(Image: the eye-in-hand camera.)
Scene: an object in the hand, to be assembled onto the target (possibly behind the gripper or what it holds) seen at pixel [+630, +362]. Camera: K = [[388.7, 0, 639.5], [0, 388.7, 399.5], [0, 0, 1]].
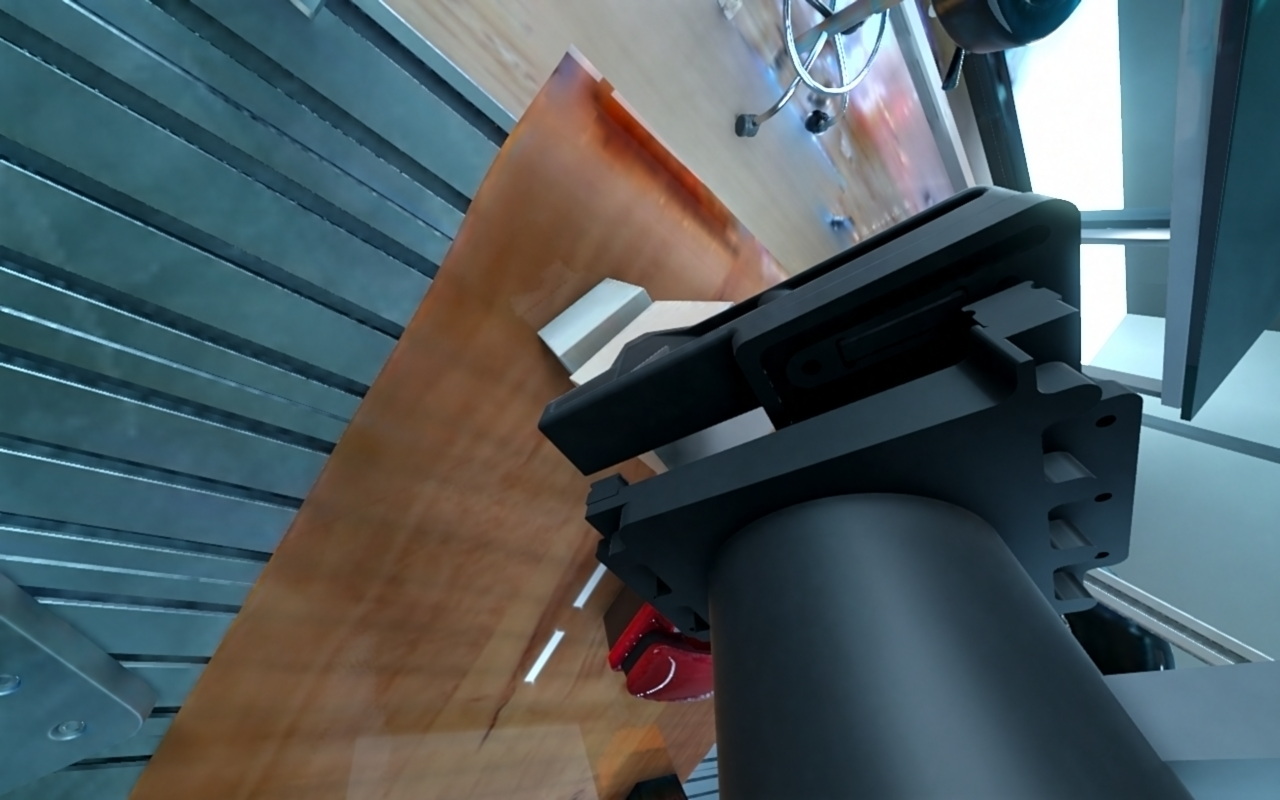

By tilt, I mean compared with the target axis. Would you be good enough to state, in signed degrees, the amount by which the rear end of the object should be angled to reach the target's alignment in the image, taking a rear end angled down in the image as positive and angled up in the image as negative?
+7.7°
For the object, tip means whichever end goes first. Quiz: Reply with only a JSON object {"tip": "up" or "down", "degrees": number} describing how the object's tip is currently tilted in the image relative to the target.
{"tip": "down", "degrees": 7.7}
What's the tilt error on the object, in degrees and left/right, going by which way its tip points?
1.9° left
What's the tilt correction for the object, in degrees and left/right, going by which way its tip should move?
1.9° right
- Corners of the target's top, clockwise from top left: [557, 356], [644, 287], [691, 367], [617, 429]
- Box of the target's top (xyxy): [557, 287, 691, 429]
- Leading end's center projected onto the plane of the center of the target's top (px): [628, 369]
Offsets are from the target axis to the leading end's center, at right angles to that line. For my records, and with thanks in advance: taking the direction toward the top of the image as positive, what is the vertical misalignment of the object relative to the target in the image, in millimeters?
-3.8 mm
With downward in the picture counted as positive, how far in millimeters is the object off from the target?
+3.8 mm
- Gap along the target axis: 22.3 mm
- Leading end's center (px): [645, 381]
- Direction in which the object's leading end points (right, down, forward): [-0.44, -0.23, 0.87]
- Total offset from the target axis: 3.9 mm
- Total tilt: 7.9 degrees
